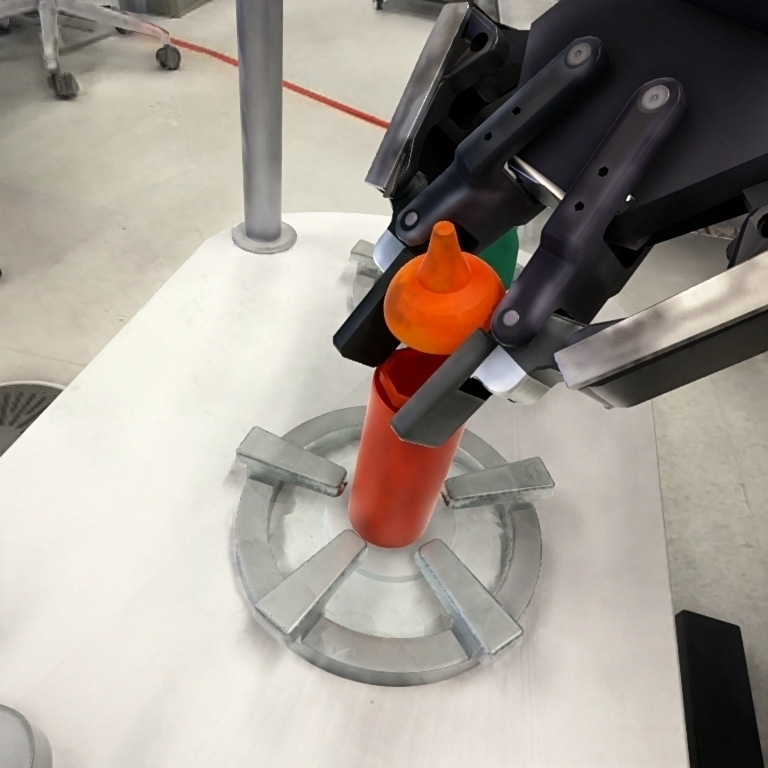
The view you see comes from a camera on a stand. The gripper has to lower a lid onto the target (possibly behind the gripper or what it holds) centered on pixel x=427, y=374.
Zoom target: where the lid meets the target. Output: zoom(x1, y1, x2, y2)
zoom(310, 160, 600, 450)
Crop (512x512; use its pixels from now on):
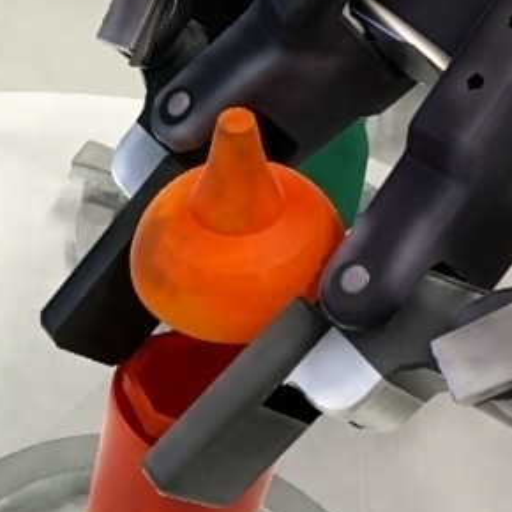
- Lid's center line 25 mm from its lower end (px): [232, 138]
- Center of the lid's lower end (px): [239, 259]
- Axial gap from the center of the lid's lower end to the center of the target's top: 28.4 mm
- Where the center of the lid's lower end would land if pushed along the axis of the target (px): [211, 385]
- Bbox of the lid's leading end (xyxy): [131, 184, 349, 344]
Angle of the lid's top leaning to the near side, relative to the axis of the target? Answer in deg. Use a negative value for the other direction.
11.3
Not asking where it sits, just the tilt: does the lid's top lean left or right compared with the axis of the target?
Left
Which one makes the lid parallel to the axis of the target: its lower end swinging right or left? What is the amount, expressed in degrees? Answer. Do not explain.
Left, 10.7°
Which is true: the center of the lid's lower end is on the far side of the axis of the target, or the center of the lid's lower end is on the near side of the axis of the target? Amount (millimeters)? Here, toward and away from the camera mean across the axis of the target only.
Near side, 1.5 mm
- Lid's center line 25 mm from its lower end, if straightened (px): [269, 122]
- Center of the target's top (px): [206, 378]
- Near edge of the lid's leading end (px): [225, 344]
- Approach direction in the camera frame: [-0.11, 0.71, 0.70]
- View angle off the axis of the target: 47.4°
